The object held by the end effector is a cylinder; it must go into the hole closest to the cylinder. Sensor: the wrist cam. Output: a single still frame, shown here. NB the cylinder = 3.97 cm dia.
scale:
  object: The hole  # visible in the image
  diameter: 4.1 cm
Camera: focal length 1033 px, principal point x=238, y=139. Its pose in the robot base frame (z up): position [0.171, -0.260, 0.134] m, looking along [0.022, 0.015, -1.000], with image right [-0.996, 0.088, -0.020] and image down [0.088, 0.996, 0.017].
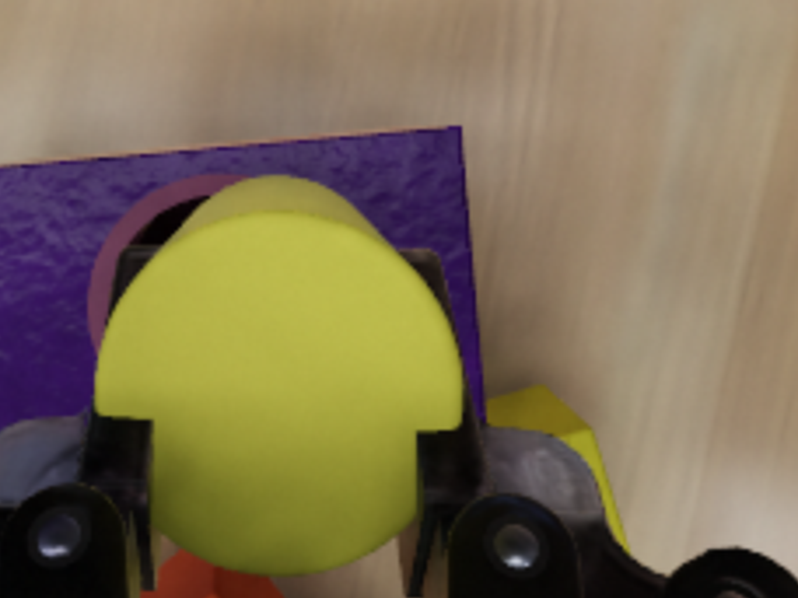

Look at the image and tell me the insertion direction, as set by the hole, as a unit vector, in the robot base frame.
[0.00, 0.00, -1.00]

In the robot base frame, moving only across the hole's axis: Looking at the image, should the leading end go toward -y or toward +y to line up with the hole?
+y

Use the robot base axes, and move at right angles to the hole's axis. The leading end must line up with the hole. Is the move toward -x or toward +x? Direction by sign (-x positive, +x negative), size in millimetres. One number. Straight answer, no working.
-10.2

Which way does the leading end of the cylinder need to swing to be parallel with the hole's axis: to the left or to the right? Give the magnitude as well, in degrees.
left, 1°

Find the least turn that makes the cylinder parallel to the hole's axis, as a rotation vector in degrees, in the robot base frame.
[0, -1, 0]

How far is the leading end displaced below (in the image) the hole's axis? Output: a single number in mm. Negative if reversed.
-4.2

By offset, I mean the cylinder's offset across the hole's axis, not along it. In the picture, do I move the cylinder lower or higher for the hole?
Move it lower in the picture.

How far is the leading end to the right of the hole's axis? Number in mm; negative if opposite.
9.9

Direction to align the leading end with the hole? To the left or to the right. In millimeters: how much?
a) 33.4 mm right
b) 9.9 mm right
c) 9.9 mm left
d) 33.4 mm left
c
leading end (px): x=276, y=285
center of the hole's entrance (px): x=222, y=308
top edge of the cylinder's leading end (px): x=276, y=175
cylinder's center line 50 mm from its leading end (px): x=278, y=344
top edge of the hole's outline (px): x=222, y=194

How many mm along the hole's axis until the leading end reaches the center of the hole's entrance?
Unclear from nearly end-on: about 0 to 4 mm. A side view would help.
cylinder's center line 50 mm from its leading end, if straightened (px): x=283, y=345
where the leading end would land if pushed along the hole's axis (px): x=276, y=285
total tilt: 1°
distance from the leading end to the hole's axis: 10.7 mm
